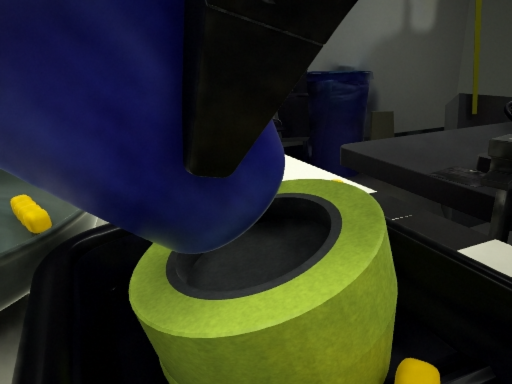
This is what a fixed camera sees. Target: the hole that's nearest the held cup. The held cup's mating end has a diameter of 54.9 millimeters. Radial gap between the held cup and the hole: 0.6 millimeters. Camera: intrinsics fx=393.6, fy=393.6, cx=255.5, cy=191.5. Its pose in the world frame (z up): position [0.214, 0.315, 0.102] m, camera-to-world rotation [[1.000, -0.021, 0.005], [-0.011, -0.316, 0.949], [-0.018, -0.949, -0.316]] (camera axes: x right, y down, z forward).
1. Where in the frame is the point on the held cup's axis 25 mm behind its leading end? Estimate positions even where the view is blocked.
(178, 145)

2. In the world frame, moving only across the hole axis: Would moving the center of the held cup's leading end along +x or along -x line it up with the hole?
+x

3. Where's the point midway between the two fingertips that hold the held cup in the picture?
(160, 149)

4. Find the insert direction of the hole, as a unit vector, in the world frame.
[0.28, 0.09, -0.96]

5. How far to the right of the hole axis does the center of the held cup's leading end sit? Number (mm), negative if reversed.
-3.5

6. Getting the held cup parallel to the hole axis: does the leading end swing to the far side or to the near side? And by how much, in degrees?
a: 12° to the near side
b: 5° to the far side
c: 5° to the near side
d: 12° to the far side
a

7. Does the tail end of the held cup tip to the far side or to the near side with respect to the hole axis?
Near side

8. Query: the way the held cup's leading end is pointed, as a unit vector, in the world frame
[0.54, 0.33, -0.78]

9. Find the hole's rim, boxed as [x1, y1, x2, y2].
[175, 197, 331, 291]

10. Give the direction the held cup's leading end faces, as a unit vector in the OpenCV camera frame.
[0.55, 0.62, 0.56]

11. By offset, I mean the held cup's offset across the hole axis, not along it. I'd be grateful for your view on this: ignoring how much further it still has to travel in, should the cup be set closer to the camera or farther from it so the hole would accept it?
closer

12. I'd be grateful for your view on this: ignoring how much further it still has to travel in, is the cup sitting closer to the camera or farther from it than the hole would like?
farther

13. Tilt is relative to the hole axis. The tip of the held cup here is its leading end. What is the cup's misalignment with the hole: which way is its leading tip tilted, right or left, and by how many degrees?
Right, 20 degrees

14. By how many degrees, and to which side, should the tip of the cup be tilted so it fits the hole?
20° to the left

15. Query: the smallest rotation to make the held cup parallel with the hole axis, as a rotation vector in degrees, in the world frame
[-15, 18, -3]

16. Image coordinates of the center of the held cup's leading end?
(225, 194)

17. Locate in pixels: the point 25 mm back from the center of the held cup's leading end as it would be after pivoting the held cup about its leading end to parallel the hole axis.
(200, 127)

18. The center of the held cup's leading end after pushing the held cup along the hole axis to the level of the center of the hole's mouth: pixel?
(239, 233)

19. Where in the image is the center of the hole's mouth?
(251, 236)

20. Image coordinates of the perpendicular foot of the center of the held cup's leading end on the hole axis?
(237, 197)
